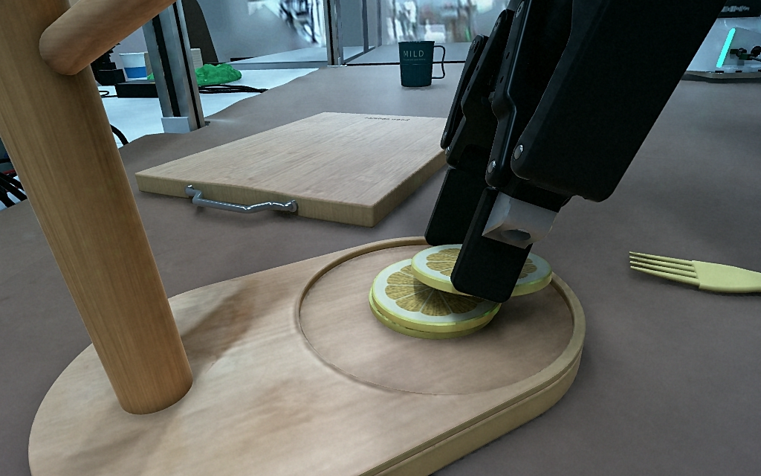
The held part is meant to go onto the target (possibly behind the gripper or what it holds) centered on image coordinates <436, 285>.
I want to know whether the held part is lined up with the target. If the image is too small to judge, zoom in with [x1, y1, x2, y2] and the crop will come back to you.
[330, 130, 670, 470]
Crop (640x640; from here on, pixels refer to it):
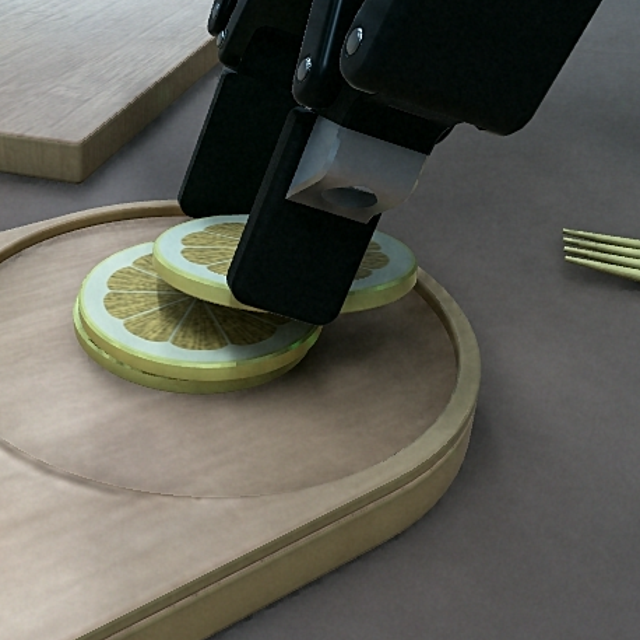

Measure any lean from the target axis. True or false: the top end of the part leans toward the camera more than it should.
False

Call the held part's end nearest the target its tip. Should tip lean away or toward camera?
away

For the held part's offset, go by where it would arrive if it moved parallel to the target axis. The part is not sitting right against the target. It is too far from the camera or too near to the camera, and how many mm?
Too near to the camera, by 2.6 mm.

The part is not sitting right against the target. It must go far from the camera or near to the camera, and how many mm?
Far from the camera, by 2.6 mm.

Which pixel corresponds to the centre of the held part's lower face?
(280, 265)

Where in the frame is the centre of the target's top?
(199, 292)

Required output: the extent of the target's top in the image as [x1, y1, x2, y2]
[77, 237, 324, 365]

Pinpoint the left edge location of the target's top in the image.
(79, 284)

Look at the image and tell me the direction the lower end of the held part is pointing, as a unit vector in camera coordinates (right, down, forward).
[0.01, 0.97, 0.26]

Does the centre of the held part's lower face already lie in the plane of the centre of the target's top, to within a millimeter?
No

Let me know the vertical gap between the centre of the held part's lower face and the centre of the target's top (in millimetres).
10.0

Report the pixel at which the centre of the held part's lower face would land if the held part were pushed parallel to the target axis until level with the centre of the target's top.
(277, 303)

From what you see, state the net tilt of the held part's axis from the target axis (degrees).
10
